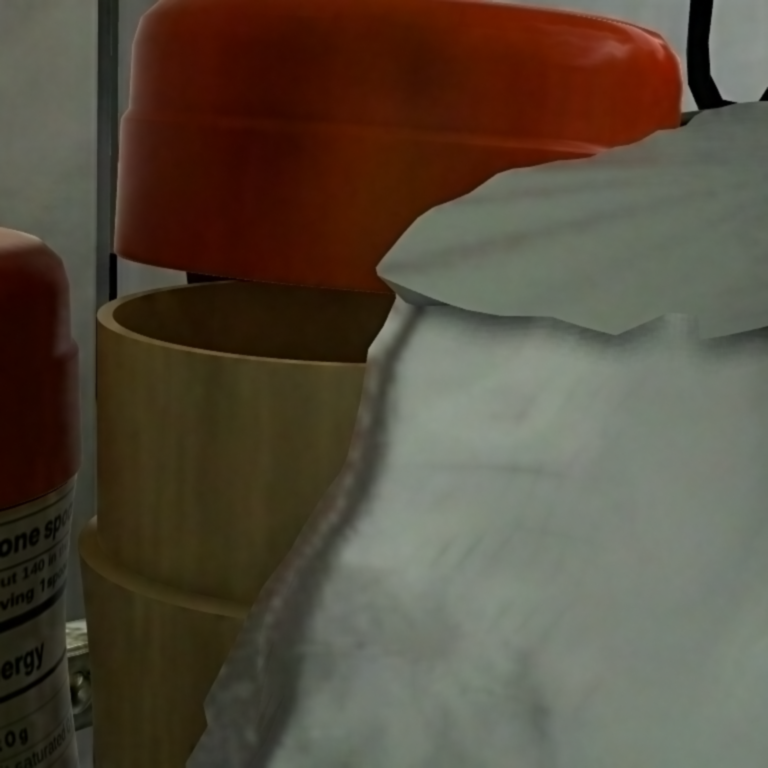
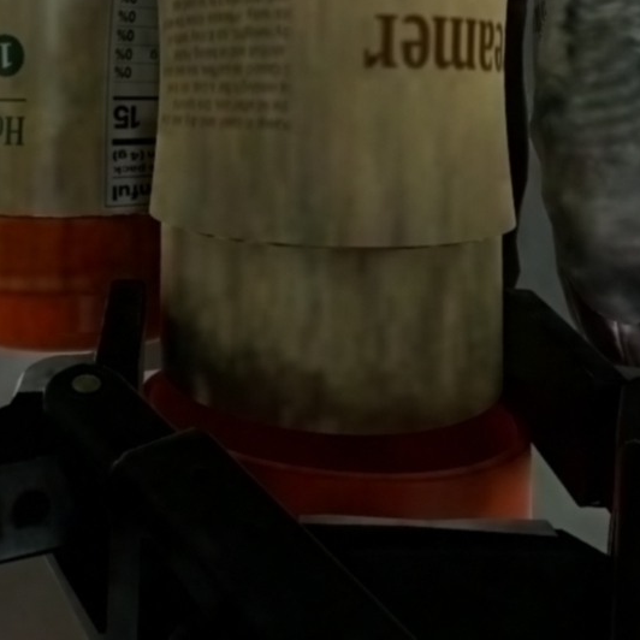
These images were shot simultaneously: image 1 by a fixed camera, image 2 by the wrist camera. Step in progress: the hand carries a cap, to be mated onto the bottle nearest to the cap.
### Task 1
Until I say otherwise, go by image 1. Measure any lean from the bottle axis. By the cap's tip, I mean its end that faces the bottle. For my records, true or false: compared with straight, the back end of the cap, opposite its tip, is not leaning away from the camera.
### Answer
False
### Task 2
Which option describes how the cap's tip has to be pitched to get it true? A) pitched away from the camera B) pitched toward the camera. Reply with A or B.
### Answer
A
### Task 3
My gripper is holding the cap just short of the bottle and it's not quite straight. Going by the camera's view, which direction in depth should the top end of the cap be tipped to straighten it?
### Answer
Toward the camera
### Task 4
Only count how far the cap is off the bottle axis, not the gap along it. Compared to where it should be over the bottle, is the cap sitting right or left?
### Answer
right
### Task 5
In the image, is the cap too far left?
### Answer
No
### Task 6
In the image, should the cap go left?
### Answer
Yes
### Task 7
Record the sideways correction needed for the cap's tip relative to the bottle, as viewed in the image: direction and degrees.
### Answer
Right, 2°
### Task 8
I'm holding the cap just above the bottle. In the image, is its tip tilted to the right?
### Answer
No
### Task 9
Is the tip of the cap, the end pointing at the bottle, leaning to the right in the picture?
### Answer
No
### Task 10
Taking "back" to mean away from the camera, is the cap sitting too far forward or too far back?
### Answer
too far back
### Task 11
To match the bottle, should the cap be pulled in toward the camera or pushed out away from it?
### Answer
Pulled in
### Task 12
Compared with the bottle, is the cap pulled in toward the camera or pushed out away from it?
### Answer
Pushed out
